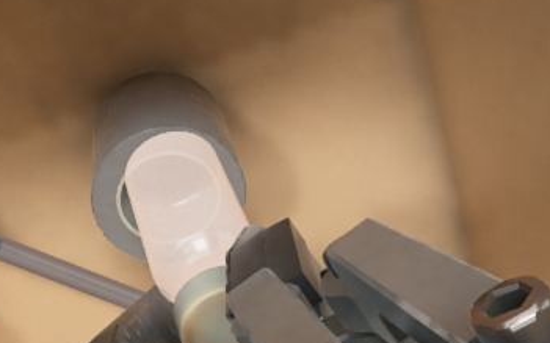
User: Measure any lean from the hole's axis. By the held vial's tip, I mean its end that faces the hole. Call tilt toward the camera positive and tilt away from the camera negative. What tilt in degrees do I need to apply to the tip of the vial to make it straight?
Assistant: -11.1°

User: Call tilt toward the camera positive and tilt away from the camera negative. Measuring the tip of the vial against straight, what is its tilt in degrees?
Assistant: +11.1°

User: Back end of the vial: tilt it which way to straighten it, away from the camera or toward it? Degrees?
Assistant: Toward the camera, 11.1°

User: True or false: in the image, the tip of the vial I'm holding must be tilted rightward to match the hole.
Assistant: True

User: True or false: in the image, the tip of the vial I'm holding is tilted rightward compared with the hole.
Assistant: False

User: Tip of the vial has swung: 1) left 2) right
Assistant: 1

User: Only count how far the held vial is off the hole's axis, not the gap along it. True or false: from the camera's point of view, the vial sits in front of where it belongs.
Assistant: True

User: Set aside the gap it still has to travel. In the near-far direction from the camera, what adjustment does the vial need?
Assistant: Move it farther from the camera.

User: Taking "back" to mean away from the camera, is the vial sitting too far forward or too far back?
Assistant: too far forward
